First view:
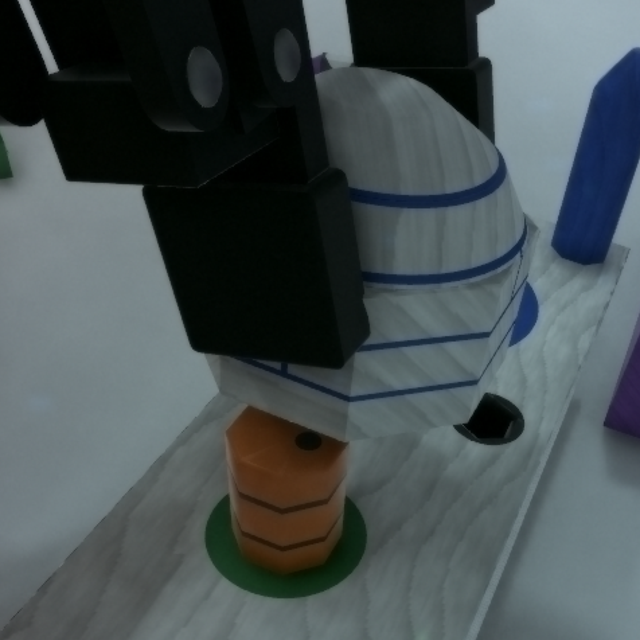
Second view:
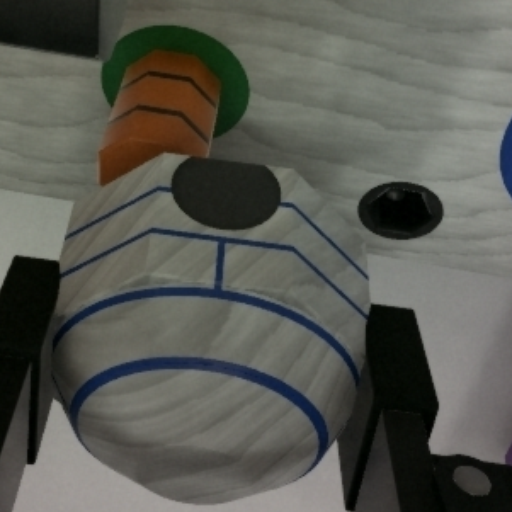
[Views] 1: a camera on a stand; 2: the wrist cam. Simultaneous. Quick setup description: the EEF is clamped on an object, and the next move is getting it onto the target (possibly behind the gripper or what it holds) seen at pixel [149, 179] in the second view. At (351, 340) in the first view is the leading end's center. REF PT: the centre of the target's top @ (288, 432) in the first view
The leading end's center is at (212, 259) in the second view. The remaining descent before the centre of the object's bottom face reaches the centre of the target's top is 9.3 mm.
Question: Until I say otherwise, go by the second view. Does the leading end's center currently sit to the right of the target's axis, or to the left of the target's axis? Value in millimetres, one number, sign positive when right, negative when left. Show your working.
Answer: Leading end at (212, 259), target at (149, 179)
Gap along the axis ≈ 9.3 mm
Pushed straight on, it lands at (221, 209)
Its miss has a component of 76.9 px right
Scale that way ≈ 7.02 px/mm
Offset = 76.9 / 7.02 = 11.0 mm
Answer: 11.0
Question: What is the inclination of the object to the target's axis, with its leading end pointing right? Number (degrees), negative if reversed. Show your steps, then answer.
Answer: Leading end at (212, 259)
30 mm back along its center line: (193, 469)
If it were straight, that would be at (175, 465)
The difference has a component of 18.3 px right
At about 9.11 px/mm, that's 18.3 / 9.11 = 2.0 mm
Its back end leans asin(2.0 / 30) = 4° that way, so its leading end points left
Answer: -4
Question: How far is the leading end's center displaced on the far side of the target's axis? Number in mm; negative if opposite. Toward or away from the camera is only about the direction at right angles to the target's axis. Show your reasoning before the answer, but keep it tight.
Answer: The second view: leading end at (212, 259), target at (149, 179)
The first view: leading end at (351, 340), target at (288, 432)
Let g be the gap along the axis, d the offset away from the second view's camera, and s the offset to the right in the second view
s ≈ 10.9 mm
In the second view it looks 8.1 mm out along the axis: 0.72 g + 0.7 d - 0.04 s = 8.1
In the first view it looks 12.1 mm out along the axis: 0.72 g - 0.37 d + 0.59 s = 12.1
Solving: g = 9.3 mm, d = 2.7 mm
Answer: 2.7
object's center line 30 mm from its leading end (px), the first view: (378, 99)
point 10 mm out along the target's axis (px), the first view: (288, 373)
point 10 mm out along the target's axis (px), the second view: (135, 231)
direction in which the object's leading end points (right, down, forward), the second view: [0.12, -0.65, 0.75]
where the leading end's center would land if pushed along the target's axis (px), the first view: (347, 394)
